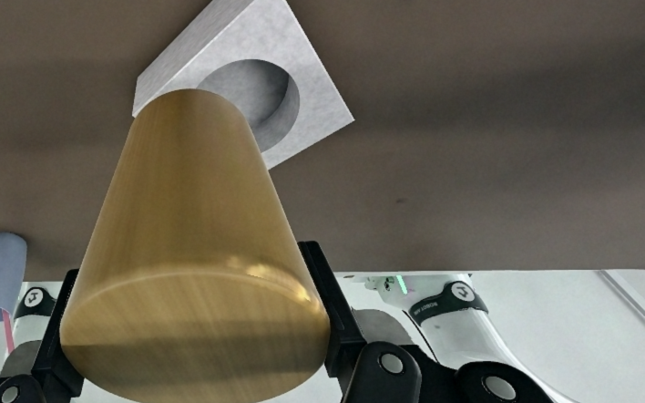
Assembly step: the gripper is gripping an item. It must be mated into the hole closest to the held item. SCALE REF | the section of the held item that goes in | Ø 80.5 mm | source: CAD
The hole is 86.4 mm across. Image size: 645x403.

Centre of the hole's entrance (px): [241, 116]
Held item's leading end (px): [189, 153]
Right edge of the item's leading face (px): [253, 141]
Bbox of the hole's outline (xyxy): [186, 59, 299, 158]
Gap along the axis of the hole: 53.7 mm
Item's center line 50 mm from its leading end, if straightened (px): [192, 215]
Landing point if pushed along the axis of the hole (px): [187, 105]
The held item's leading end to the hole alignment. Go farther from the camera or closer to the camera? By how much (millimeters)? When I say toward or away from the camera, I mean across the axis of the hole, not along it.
Farther, 18.1 mm
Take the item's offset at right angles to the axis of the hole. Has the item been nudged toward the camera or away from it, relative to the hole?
Toward it
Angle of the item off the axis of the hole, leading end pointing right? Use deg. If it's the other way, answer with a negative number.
-1
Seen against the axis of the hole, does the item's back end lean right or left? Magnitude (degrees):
Right, 1°
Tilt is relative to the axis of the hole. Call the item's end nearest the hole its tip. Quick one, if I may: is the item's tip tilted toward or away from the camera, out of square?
Away
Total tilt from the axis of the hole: 14°
